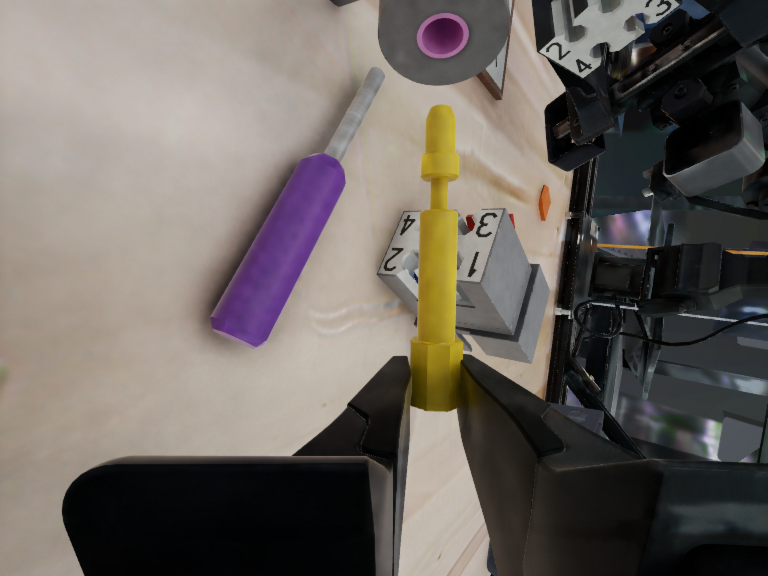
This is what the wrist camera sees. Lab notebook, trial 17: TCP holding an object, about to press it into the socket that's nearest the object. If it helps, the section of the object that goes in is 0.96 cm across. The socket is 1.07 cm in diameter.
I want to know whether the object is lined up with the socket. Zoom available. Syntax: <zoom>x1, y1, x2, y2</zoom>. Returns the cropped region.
<zoom>330, 0, 670, 340</zoom>
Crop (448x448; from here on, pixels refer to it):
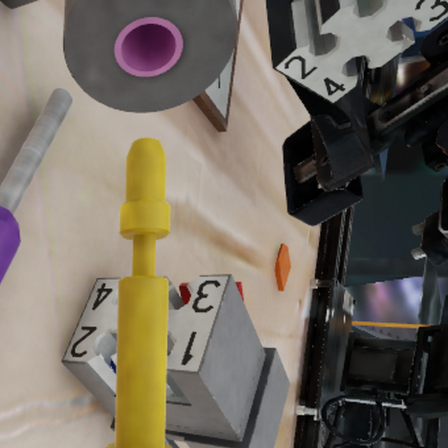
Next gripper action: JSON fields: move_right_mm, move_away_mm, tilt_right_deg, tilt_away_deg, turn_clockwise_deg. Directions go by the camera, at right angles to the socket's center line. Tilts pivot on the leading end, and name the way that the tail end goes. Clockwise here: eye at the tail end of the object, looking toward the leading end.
{"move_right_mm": 0.4, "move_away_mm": -1.7, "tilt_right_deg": 1, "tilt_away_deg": -20, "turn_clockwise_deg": 0}
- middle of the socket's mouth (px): (148, 48)
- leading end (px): (146, 142)
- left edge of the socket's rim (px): (120, 51)
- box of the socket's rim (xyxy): [120, 23, 175, 71]
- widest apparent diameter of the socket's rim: 56 px
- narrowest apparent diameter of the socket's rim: 47 px
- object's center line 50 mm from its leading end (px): (140, 406)
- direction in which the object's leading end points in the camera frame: [0.01, -1.00, -0.05]
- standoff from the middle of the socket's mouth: 20.6 mm
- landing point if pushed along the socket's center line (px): (146, 56)
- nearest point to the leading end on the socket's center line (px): (148, 135)
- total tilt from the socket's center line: 20°
